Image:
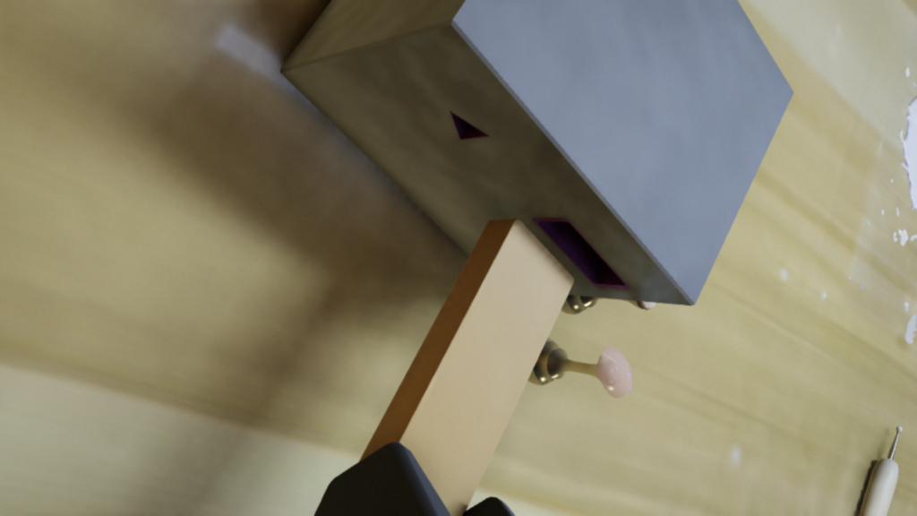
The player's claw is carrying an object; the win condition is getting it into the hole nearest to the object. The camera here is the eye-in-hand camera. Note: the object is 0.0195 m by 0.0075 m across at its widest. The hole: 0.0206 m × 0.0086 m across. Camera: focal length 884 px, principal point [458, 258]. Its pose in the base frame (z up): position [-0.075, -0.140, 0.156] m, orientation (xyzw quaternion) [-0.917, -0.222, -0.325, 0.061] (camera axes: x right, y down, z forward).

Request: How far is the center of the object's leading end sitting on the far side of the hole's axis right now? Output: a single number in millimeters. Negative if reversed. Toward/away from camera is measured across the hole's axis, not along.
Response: -5

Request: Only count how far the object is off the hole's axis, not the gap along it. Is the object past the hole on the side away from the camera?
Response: No

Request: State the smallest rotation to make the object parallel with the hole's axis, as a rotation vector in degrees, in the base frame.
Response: [4, -1, 0]

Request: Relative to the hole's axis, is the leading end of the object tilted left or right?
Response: left

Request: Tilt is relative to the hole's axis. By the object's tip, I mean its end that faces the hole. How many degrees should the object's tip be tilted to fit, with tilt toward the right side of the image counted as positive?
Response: 2°

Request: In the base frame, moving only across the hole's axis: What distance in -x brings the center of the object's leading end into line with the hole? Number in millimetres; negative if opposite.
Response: -10

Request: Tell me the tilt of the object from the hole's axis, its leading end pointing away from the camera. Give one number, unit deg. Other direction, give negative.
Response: 3

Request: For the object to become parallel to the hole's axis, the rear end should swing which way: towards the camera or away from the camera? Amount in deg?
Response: 3° away

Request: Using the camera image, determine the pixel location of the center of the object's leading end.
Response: [533, 248]

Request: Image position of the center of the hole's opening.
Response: [581, 254]

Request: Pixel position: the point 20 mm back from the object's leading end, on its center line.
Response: [488, 338]

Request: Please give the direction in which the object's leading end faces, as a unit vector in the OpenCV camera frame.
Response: [0.44, -0.80, 0.40]

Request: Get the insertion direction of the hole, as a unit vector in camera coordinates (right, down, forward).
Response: [0.48, -0.81, 0.35]

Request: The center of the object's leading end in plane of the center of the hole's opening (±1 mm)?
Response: no

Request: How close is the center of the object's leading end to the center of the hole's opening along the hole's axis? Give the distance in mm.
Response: 6 mm

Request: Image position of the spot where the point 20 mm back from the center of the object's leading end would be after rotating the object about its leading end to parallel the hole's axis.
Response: [483, 338]

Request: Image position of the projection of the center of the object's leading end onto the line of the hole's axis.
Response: [568, 279]

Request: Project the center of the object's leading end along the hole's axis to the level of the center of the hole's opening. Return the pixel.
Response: [547, 223]
